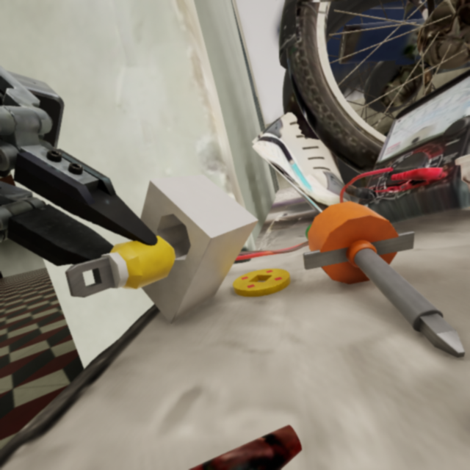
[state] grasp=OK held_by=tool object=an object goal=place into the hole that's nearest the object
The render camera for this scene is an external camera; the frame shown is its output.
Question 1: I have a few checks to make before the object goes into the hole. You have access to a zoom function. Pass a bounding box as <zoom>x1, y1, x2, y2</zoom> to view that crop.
<zoom>40, 180, 250, 390</zoom>
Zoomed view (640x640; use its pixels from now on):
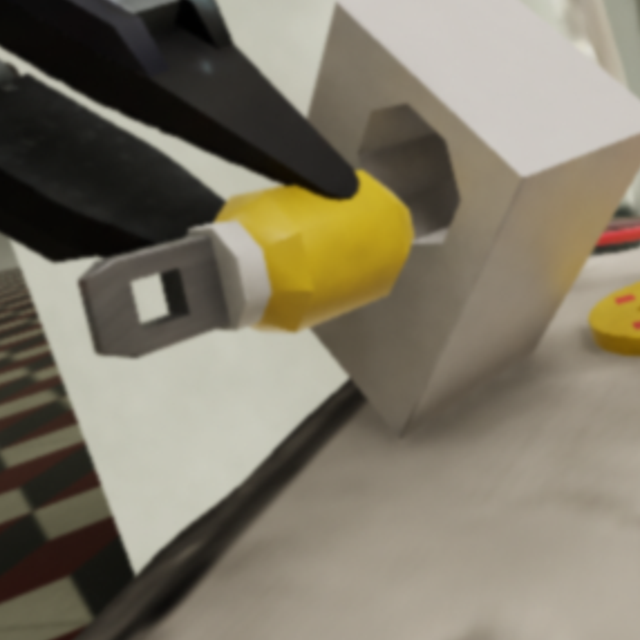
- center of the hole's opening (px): [406, 176]
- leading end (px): [391, 224]
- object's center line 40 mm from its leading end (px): [146, 299]
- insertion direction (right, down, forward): [0.59, -0.24, 0.77]
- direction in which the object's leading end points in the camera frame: [0.53, -0.17, 0.83]
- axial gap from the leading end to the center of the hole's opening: 9 mm
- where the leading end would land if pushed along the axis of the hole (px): [434, 207]
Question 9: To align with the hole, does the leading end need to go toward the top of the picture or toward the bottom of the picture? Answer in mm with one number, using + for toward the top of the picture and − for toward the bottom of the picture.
7
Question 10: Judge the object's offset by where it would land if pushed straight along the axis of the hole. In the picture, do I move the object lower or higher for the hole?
Move it higher in the picture.
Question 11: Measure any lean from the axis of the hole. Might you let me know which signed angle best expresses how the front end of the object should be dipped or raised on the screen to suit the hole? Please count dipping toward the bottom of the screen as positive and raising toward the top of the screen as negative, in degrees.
-3°
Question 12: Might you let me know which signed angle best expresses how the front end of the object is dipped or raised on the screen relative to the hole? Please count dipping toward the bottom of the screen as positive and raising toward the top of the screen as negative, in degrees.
+3°
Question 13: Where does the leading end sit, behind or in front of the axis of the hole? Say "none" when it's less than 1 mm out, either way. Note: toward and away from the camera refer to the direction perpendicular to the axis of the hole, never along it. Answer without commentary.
in front
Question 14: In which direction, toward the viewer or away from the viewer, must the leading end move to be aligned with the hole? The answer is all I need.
away
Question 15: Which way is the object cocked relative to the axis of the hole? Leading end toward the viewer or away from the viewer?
away
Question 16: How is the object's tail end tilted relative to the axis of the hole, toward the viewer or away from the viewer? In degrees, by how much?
toward, 6°
